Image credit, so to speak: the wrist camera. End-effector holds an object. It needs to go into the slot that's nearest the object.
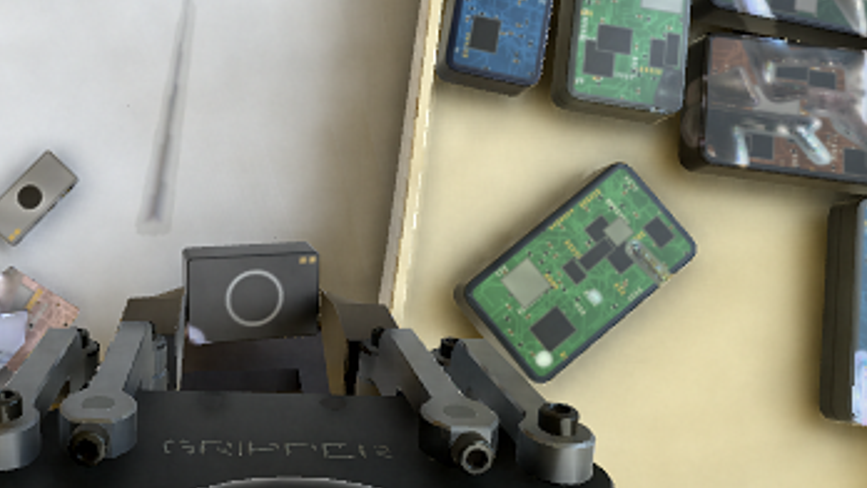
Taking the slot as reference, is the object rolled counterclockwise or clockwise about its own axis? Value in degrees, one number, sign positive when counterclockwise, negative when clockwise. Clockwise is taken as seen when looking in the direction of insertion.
+10.4

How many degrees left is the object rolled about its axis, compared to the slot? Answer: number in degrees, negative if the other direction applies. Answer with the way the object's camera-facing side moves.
-10.4

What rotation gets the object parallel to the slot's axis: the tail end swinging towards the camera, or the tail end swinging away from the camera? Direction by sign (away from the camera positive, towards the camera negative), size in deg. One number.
-4.4

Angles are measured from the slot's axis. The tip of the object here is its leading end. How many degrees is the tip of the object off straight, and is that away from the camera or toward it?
4.4°, toward the camera

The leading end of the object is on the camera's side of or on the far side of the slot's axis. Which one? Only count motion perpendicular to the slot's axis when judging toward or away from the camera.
Far side

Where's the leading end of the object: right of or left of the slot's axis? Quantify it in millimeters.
Right, 5.2 mm

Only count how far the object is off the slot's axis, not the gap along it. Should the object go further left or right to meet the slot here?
left

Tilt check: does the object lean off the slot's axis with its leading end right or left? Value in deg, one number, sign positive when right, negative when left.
-1.6

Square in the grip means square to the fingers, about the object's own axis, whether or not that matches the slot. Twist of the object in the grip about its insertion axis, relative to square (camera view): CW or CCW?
CCW

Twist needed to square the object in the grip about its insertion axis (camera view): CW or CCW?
CW

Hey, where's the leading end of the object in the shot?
(250, 333)

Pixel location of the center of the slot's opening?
(232, 381)

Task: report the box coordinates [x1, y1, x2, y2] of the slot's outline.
[162, 368, 302, 394]

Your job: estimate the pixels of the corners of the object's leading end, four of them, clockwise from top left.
(182, 331), (307, 322), (318, 336), (187, 345)

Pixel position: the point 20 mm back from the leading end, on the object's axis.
(250, 263)

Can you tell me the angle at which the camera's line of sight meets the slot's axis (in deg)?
61.3 deg

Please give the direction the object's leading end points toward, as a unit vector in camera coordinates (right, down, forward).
[0.00, 0.98, 0.20]

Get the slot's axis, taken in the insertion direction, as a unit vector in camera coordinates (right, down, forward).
[0.03, 0.96, 0.27]

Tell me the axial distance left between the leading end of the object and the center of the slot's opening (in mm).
10.8 mm

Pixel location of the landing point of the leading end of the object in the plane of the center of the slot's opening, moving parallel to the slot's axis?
(250, 369)
